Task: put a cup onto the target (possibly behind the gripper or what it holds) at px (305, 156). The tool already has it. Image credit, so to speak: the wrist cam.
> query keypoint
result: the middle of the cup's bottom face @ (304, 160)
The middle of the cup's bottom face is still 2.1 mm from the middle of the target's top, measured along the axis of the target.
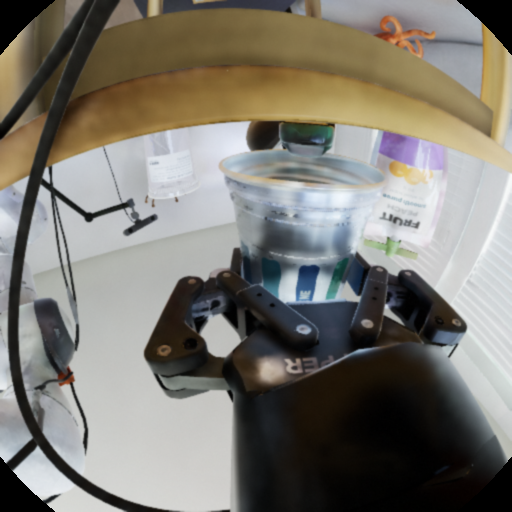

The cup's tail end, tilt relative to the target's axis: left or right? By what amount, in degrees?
left, 0.5 degrees

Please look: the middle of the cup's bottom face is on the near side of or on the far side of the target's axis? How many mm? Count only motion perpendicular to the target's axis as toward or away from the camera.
Hard to tell from this view: somewhere between 12.0 mm to the near side and 1.0 mm to the far side. A closer look or another angle would help.

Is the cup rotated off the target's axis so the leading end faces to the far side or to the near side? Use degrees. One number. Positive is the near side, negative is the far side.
-1.4

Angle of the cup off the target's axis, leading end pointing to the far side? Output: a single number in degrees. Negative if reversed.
1.4

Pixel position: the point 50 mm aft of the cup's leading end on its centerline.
(298, 236)

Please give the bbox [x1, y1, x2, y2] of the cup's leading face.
[218, 148, 389, 186]

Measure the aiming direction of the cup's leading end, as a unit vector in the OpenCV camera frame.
[-0.01, -0.82, -0.58]

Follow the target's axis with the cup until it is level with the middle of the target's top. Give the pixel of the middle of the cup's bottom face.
(304, 156)
